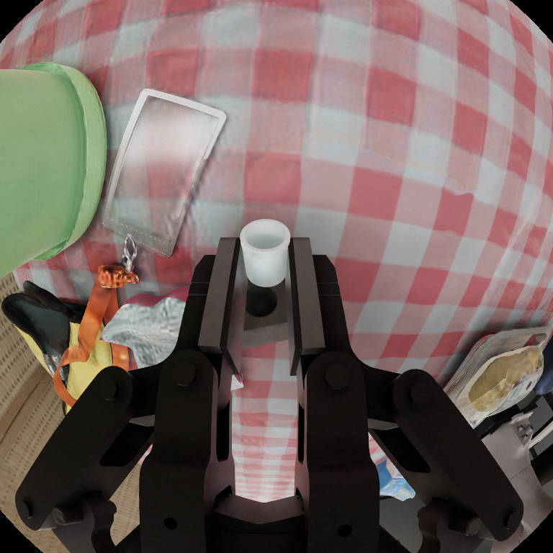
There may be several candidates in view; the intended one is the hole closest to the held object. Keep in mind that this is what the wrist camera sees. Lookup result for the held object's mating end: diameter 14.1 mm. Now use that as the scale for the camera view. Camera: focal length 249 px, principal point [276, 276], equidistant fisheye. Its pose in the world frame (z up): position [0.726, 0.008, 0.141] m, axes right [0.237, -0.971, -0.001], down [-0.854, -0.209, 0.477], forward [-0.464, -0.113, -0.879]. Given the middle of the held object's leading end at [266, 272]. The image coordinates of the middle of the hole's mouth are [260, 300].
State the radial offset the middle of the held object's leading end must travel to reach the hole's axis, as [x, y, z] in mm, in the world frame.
[0.0, 4.0, -1.7]
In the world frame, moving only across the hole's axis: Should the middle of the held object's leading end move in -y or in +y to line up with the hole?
+y
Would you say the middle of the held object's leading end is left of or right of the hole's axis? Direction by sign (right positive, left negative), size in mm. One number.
3.6
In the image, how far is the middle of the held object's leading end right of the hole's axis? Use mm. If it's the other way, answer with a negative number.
3.6
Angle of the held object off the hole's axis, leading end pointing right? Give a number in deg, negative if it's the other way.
-1.4
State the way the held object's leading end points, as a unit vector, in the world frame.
[-0.89, -0.21, -0.40]
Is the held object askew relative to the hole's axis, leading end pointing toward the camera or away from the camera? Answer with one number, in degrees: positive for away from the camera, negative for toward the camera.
-7.1
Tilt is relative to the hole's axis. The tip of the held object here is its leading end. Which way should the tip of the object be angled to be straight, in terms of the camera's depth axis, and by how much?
Away from the camera, 7.1°
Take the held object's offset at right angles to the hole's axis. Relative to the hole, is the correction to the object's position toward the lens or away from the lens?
Away from the lens
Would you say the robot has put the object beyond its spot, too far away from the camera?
No
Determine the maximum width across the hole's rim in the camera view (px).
35 px
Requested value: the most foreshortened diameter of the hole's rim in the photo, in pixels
31 px
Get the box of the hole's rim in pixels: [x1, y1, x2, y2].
[242, 285, 277, 316]
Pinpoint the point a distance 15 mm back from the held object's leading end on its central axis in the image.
[265, 240]
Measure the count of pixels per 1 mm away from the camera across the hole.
2.0
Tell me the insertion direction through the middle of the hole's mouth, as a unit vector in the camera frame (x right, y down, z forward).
[0.00, 0.51, 0.86]
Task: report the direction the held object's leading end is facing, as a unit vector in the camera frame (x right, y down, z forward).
[-0.01, 0.61, 0.79]
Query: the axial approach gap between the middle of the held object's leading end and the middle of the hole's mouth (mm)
27.3 mm
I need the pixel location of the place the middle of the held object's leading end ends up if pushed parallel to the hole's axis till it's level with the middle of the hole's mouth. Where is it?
[268, 304]
